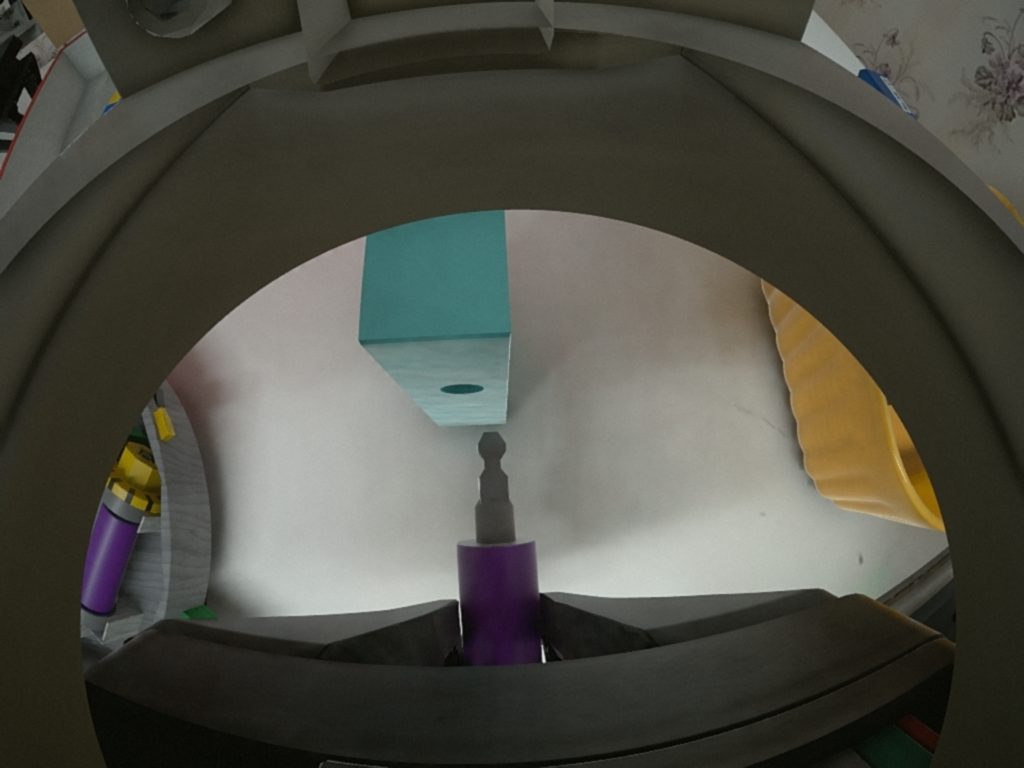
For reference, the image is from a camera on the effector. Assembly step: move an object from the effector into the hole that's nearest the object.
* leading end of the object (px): (490, 432)
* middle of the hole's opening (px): (461, 389)
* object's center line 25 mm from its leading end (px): (496, 541)
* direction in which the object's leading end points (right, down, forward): [-0.05, -0.97, 0.23]
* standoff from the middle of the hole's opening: 11 mm
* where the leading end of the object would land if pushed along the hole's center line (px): (488, 384)
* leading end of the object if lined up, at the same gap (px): (463, 435)
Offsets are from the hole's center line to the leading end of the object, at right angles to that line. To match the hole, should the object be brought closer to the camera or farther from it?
Farther
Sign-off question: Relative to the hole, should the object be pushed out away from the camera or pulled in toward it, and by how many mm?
Out away from the camera, 4 mm
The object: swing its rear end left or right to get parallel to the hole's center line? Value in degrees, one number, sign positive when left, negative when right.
0
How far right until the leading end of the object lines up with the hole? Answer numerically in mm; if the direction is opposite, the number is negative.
-6
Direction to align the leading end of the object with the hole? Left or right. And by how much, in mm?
left, 6 mm
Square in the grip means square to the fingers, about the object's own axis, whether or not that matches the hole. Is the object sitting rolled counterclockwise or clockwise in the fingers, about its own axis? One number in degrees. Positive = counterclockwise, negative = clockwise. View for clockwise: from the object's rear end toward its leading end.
-6
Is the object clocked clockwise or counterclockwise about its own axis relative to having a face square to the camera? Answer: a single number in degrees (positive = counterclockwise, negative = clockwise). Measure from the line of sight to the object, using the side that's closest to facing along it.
-5
